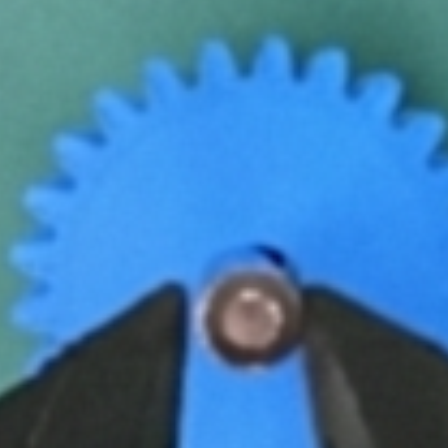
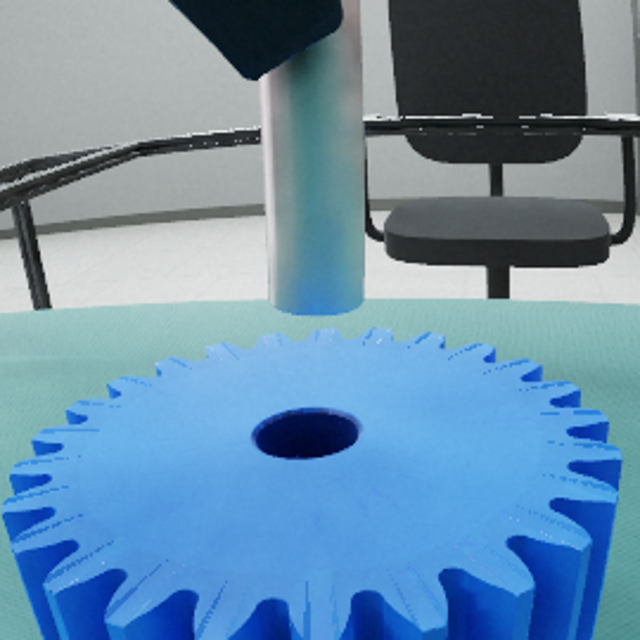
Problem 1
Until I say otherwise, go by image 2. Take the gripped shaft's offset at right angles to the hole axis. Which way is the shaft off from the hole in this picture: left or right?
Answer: right
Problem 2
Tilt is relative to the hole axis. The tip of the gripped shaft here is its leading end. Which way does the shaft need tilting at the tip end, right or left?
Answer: Right
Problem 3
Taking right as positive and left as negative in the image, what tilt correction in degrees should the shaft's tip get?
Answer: 4.5°
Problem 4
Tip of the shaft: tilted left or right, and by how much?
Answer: Left by 4.5°
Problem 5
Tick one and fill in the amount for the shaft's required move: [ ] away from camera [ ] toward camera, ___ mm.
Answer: Toward camera, 3.3 mm
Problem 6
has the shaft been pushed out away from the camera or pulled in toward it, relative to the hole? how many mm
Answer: pushed out away from the camera, 3.3 mm
